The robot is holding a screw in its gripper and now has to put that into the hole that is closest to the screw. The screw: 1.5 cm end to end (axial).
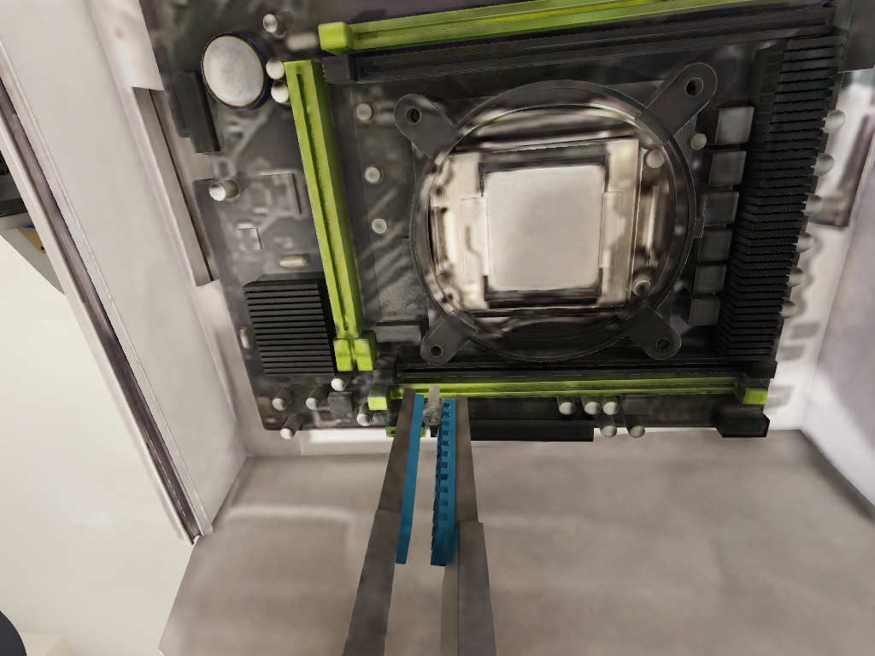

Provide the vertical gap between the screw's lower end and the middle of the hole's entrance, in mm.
10.3
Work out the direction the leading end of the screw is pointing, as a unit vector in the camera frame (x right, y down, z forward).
[0.04, -0.51, 0.86]
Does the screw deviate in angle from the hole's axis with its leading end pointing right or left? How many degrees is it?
5° left
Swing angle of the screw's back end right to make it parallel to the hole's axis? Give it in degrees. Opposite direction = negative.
-5
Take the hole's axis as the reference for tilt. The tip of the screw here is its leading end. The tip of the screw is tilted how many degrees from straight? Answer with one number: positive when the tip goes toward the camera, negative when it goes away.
+5°
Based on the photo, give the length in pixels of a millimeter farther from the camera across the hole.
2.4
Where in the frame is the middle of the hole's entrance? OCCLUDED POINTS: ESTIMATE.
(436, 351)
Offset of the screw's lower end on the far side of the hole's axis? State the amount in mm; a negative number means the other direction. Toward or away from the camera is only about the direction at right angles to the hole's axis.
9.4
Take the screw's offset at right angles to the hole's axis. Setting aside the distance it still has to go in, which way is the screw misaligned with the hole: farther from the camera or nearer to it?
Farther
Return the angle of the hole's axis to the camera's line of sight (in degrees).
28
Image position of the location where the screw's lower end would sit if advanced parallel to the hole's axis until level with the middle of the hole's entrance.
(437, 374)
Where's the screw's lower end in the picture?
(434, 388)
